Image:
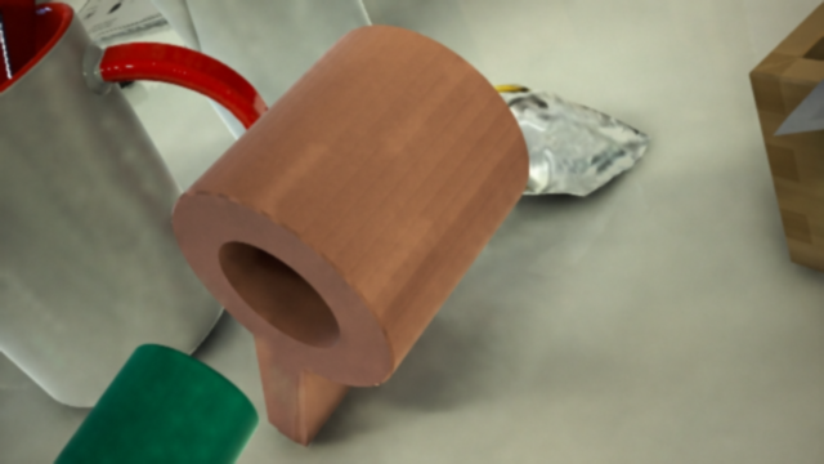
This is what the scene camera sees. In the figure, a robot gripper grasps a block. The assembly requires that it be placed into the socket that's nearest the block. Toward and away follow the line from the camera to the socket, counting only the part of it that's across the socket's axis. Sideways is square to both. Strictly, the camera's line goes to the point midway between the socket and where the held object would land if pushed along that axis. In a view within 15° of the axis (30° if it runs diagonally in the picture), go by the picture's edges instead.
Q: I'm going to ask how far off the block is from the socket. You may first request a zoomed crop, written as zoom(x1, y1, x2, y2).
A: zoom(0, 64, 400, 464)
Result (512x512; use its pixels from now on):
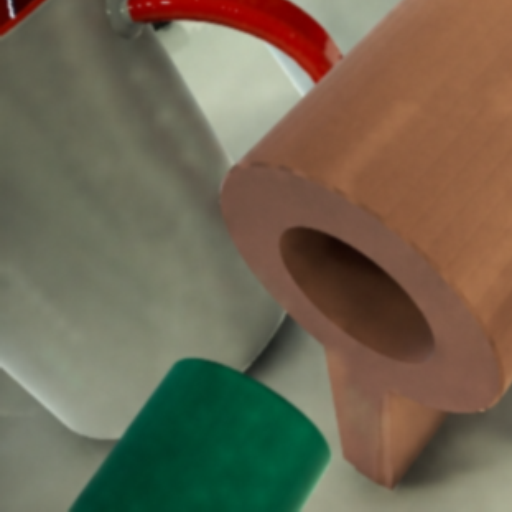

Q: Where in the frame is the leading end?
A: [254, 411]

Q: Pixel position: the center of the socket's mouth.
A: [355, 297]

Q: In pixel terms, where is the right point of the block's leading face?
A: [331, 460]

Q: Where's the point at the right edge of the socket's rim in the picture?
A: [429, 359]

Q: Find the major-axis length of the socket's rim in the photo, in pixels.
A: 194 px

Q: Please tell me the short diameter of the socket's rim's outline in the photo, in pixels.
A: 73 px

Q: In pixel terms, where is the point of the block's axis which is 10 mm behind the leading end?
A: [218, 466]

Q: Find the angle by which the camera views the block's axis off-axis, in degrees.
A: 73.1 degrees

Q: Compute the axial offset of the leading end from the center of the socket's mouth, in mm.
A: 25 mm

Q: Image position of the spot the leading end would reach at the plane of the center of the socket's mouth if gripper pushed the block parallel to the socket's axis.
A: [354, 295]

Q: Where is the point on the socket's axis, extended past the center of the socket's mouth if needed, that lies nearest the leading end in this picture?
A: [256, 413]
